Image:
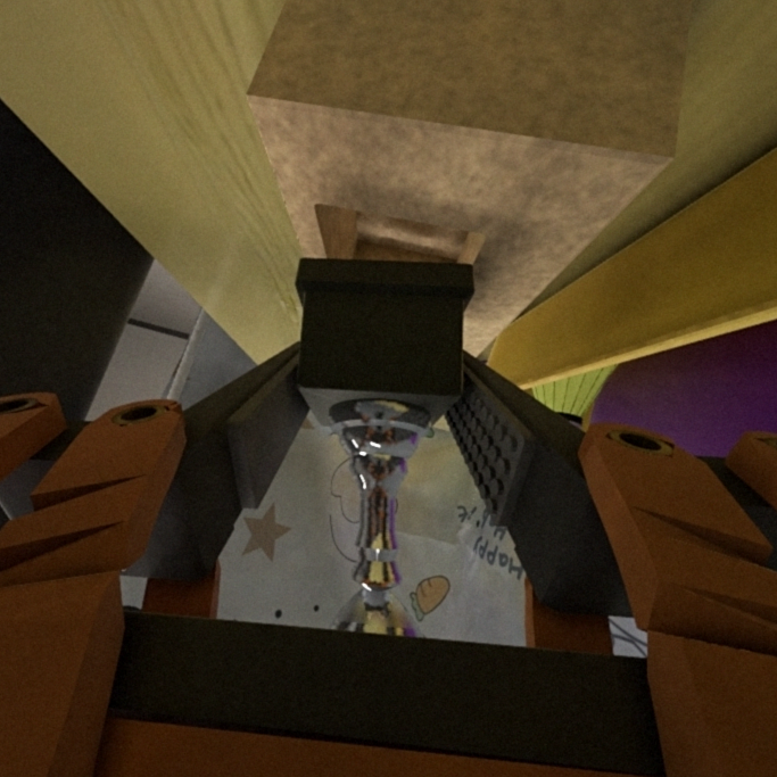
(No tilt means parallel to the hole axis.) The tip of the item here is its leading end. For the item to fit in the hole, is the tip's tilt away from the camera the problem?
Yes
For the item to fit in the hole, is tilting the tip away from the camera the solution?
No
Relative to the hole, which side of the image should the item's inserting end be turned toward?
Right
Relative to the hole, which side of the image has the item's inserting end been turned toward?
Left
